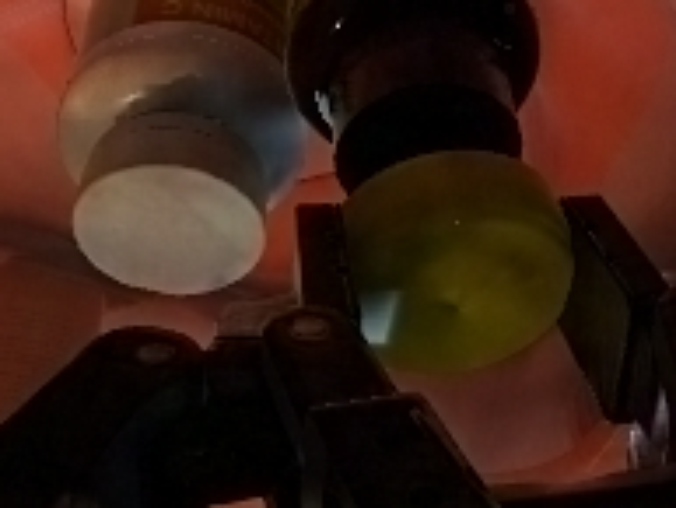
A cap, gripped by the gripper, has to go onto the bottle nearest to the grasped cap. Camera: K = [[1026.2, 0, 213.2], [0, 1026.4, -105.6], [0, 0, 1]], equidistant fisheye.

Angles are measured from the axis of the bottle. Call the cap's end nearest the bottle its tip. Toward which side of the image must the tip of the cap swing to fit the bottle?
Right
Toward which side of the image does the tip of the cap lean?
Left
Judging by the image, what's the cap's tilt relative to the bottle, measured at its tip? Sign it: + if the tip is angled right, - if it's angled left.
-3°
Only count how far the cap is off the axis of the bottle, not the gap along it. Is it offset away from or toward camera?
Away
